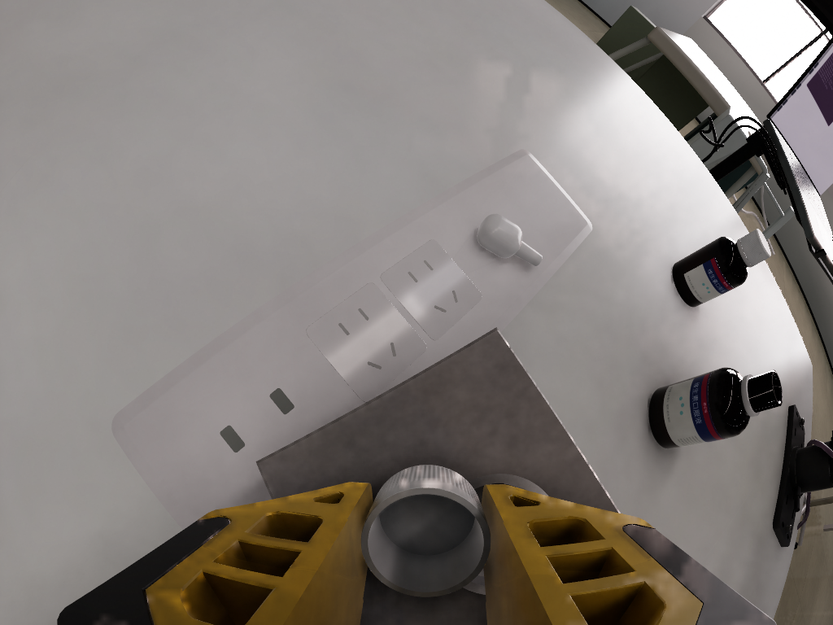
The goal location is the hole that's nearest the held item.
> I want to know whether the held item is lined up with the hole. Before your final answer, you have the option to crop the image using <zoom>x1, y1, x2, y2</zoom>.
<zoom>230, 245, 610, 625</zoom>
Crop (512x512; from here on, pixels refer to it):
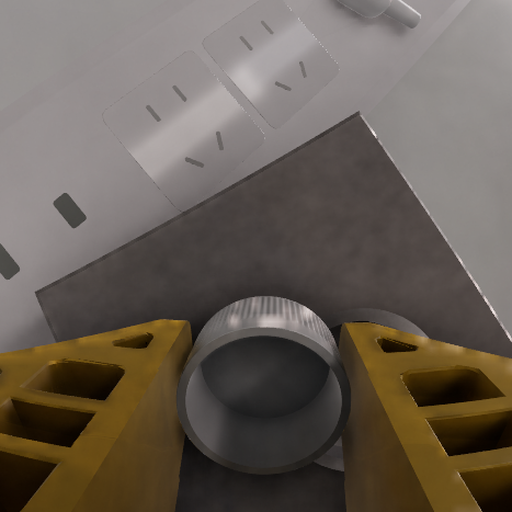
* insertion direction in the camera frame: [0.10, 0.41, 0.90]
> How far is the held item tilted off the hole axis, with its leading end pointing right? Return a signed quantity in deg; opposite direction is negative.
-3
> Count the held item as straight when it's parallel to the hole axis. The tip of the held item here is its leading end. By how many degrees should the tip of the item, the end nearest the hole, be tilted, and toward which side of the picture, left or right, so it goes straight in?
3° to the right
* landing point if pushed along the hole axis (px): (267, 358)
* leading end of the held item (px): (265, 360)
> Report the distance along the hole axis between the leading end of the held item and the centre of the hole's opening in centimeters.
Hard to tell from nearly end-on: about 0.00 to 1.20 cm. A side view would settle it.
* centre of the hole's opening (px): (361, 391)
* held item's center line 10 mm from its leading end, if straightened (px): (261, 364)
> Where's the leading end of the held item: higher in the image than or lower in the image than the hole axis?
higher
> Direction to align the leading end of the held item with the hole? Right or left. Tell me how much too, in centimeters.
1.85 cm right
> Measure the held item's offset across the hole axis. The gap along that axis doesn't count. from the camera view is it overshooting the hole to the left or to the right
to the left
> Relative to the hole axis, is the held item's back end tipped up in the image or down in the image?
down
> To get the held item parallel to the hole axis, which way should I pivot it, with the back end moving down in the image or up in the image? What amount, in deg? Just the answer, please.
18 degrees up
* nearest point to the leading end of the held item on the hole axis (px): (364, 396)
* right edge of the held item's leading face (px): (336, 357)
